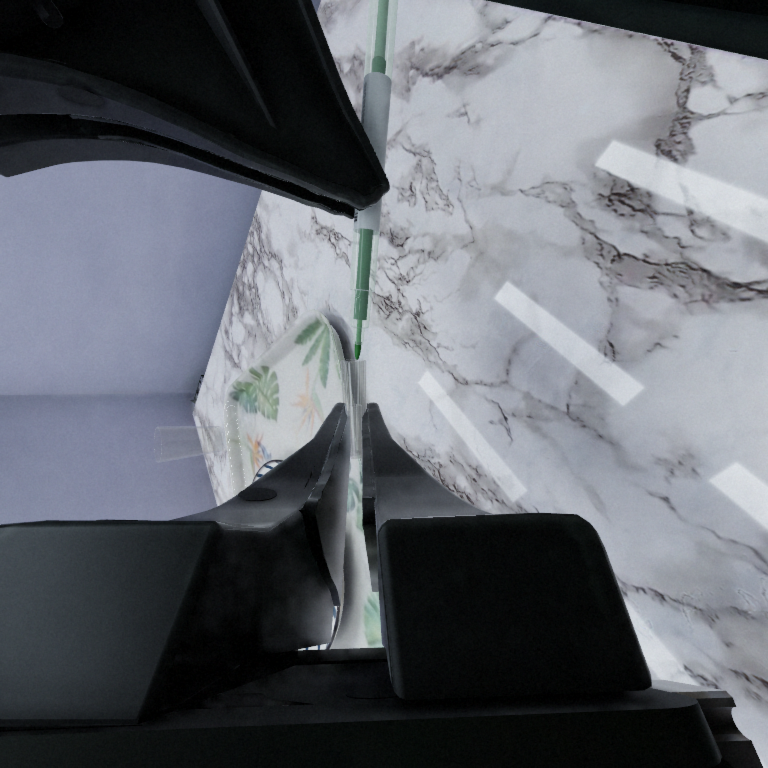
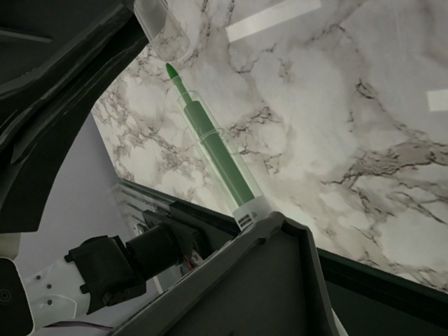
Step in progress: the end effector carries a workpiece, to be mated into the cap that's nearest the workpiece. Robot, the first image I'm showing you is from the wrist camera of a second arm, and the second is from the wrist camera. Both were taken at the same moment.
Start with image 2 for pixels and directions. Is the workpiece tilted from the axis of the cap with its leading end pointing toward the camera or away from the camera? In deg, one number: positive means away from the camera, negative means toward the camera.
-6
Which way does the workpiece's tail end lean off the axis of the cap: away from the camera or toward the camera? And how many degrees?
6° away
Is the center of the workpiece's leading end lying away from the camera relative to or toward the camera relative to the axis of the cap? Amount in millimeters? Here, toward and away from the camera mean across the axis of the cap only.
3.2 mm away
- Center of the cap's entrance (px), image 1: x=353, y=360
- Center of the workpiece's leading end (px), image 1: x=356, y=360
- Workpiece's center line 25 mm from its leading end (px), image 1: x=361, y=295
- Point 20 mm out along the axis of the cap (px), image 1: x=352, y=311
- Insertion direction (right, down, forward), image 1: [0.01, 0.99, 0.15]
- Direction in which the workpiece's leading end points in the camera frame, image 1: [-0.09, 0.98, 0.18]
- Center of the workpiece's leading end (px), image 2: x=166, y=63
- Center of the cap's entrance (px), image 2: x=173, y=48
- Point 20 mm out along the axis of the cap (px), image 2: x=205, y=100
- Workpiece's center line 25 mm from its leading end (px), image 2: x=206, y=132
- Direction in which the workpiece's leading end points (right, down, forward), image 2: [-0.48, -0.84, 0.26]
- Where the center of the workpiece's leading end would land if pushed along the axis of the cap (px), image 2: x=165, y=61
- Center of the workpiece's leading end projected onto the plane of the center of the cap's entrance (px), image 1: x=357, y=361
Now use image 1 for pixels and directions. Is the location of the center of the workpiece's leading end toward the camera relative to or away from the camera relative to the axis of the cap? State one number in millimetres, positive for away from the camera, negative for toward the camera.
-4.9
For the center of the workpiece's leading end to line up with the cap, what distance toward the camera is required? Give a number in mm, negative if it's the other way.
-4.9
